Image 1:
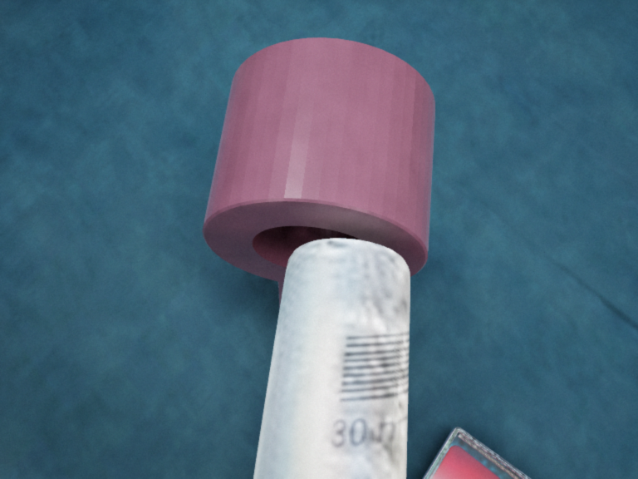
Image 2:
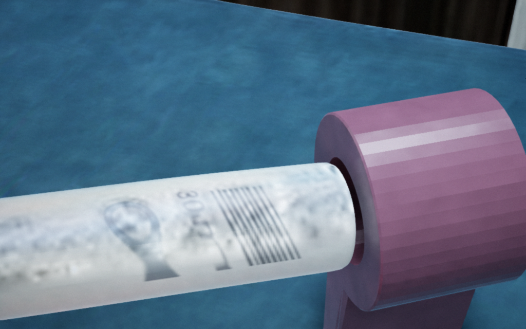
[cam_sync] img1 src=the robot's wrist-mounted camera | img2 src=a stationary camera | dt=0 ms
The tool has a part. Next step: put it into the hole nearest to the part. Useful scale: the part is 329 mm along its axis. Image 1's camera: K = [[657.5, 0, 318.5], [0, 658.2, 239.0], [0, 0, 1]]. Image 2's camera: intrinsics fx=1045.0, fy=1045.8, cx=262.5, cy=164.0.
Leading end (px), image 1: (348, 264)
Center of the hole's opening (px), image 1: (314, 251)
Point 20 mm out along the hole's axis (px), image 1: (306, 314)
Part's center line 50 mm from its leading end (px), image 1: (332, 441)
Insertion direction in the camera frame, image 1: [0.11, -0.91, 0.39]
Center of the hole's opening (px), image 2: (344, 212)
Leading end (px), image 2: (337, 215)
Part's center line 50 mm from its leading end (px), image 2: (188, 233)
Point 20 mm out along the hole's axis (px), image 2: (288, 222)
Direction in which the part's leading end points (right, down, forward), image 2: [0.96, -0.10, 0.28]
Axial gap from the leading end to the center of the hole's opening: 6.8 mm
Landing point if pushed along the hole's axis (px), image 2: (357, 211)
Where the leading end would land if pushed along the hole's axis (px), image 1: (350, 243)
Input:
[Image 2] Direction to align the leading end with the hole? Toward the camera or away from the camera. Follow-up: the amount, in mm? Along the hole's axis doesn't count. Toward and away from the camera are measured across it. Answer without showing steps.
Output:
Away, 14.7 mm
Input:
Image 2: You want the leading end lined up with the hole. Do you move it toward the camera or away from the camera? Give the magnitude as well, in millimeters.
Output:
Away, 14.7 mm
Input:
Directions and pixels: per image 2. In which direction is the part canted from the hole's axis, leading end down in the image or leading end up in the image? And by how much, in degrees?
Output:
Down, 3°
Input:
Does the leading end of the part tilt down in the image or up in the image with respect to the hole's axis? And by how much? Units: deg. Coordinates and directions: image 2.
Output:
Down, 3°
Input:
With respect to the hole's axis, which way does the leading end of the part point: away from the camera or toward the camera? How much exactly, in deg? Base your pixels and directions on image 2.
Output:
Away, 4°
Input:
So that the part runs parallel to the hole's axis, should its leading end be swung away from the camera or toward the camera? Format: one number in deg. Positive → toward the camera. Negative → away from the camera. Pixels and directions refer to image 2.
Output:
4
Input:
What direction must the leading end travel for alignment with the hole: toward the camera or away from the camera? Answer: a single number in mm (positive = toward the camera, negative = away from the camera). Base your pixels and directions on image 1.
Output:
-10.2
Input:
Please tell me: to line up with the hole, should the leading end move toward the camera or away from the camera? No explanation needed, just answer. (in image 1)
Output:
Away
